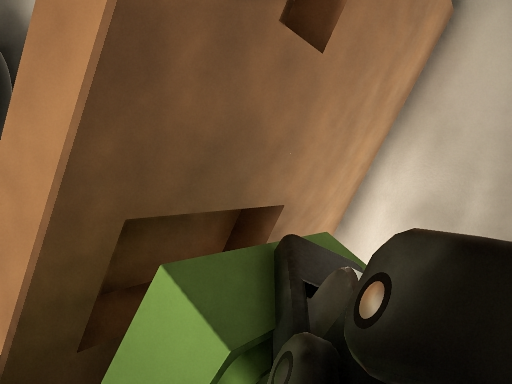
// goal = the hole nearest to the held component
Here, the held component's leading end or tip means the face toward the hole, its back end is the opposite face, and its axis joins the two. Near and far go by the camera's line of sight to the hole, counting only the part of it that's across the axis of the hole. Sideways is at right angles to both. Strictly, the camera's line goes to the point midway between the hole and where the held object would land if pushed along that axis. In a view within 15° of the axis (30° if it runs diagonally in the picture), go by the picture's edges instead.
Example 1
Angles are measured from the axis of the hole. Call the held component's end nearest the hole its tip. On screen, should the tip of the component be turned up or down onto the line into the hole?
down
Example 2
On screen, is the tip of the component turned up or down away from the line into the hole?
up
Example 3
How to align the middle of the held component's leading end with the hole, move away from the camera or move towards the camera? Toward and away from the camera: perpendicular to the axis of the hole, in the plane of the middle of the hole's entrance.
Away
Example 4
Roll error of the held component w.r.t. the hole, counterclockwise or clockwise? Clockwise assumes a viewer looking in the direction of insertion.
Counterclockwise
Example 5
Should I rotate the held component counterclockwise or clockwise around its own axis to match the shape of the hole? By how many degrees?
Clockwise, 2°
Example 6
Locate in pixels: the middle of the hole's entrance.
[203, 262]
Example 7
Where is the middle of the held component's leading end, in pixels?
[237, 291]
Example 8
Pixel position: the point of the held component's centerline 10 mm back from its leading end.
[263, 321]
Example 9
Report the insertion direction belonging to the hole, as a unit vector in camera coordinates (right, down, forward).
[-0.75, -0.48, 0.46]
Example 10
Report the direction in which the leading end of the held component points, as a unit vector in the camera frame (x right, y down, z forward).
[-0.66, -0.58, 0.48]
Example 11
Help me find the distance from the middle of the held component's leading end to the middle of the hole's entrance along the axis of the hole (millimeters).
14 mm
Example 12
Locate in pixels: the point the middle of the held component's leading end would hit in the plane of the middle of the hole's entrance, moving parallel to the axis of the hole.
[199, 260]
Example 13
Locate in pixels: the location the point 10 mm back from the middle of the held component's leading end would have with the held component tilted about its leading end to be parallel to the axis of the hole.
[267, 317]
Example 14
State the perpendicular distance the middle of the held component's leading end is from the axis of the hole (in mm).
2 mm
